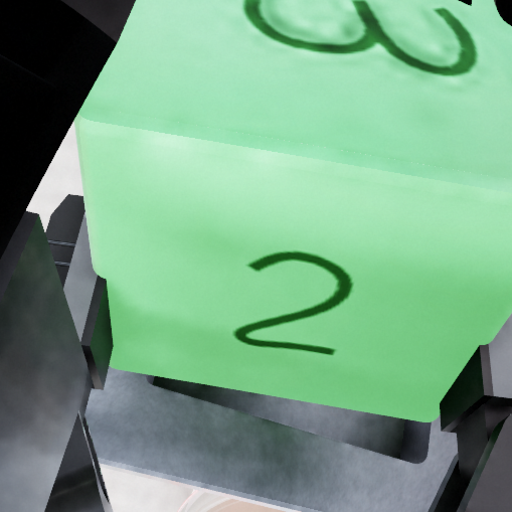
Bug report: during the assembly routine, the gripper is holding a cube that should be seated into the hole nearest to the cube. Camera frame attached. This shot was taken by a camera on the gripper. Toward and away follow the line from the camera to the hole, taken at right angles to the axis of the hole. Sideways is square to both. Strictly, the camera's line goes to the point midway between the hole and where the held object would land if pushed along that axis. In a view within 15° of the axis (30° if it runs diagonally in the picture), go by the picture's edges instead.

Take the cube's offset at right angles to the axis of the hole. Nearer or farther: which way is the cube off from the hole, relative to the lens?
Nearer
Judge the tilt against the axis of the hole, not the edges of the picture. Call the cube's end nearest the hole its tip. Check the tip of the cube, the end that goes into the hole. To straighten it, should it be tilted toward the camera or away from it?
Away from it
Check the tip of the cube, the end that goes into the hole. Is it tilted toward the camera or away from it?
Toward the camera
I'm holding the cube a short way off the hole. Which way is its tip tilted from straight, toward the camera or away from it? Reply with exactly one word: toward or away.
toward
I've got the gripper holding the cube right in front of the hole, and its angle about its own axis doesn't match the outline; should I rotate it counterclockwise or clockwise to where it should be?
Rotate it 6° clockwise.
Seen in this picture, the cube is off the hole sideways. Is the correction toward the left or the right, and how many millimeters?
Toward the right, 9.5 mm
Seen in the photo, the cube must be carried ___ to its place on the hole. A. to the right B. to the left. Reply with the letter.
A
